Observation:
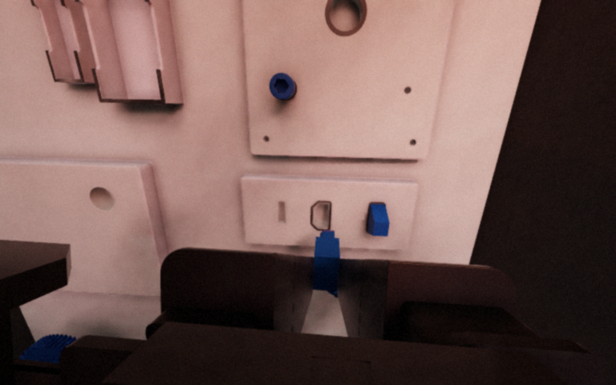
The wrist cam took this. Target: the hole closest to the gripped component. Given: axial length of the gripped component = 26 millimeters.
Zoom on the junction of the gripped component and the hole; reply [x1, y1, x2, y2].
[270, 190, 370, 290]
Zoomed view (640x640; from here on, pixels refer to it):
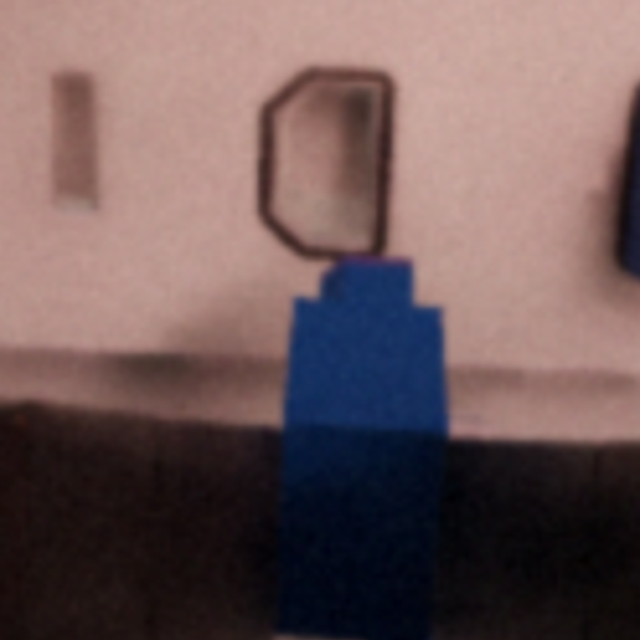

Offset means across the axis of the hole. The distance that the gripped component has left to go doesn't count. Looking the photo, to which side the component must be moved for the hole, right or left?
Left

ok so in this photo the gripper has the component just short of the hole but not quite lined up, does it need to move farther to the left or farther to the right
farther to the left

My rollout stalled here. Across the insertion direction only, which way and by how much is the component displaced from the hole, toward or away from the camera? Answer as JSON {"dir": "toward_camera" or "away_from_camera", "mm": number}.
{"dir": "away_from_camera", "mm": 3.6}

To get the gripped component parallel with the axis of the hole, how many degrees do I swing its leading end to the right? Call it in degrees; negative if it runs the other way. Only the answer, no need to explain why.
-2

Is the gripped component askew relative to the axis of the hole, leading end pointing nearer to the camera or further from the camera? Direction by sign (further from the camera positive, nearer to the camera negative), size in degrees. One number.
-5

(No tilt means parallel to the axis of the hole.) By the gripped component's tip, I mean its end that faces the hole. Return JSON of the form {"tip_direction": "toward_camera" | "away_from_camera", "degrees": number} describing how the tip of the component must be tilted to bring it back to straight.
{"tip_direction": "away_from_camera", "degrees": 5}

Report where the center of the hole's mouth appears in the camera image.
[324, 166]

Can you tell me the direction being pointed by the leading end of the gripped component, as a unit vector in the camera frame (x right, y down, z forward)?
[0.08, -0.41, 0.91]

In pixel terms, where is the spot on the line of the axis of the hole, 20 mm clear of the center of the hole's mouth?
[323, 253]

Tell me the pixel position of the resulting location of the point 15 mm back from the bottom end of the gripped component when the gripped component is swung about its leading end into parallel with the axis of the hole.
[365, 427]

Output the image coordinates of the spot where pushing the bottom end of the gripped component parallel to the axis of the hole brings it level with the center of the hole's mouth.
[358, 196]
